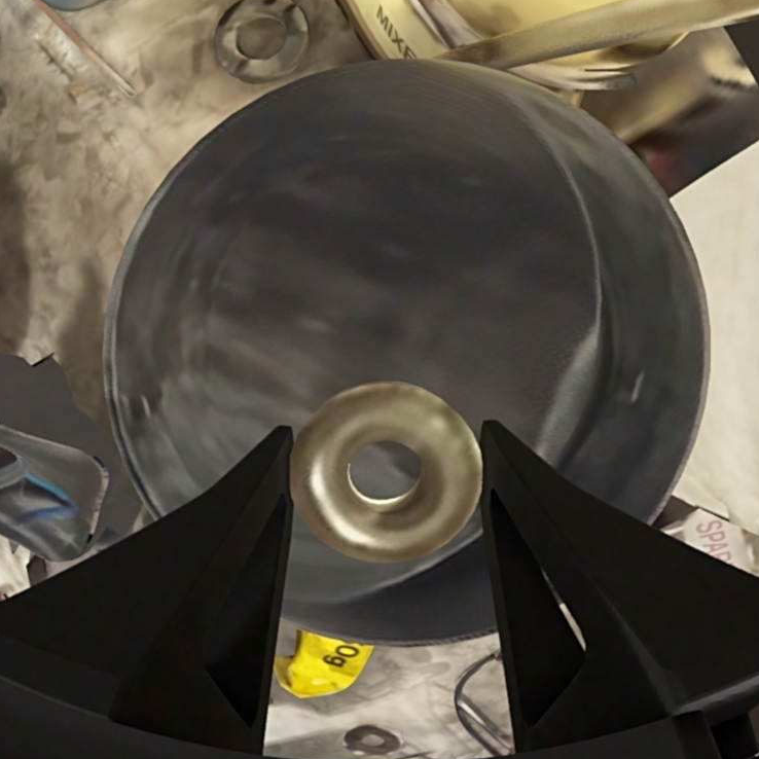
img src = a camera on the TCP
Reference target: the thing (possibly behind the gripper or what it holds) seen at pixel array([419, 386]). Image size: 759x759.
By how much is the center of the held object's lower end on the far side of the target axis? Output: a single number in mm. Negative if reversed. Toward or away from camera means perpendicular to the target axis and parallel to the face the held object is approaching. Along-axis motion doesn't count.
16

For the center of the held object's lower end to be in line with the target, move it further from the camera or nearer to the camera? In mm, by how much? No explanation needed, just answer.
nearer, 16 mm

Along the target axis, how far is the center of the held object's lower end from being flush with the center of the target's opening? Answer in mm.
Hard to tell from nearly end-on: roughly 0 to 9 mm. A side view would settle it.
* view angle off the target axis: 14 degrees
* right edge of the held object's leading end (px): [473, 449]
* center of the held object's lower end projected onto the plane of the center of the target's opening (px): [384, 457]
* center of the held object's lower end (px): [385, 466]

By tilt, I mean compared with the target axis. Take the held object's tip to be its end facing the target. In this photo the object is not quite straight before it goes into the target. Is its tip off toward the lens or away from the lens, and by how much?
Away from the lens, 9°
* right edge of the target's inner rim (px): [701, 311]
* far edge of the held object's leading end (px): [401, 545]
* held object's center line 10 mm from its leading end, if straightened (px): [386, 483]
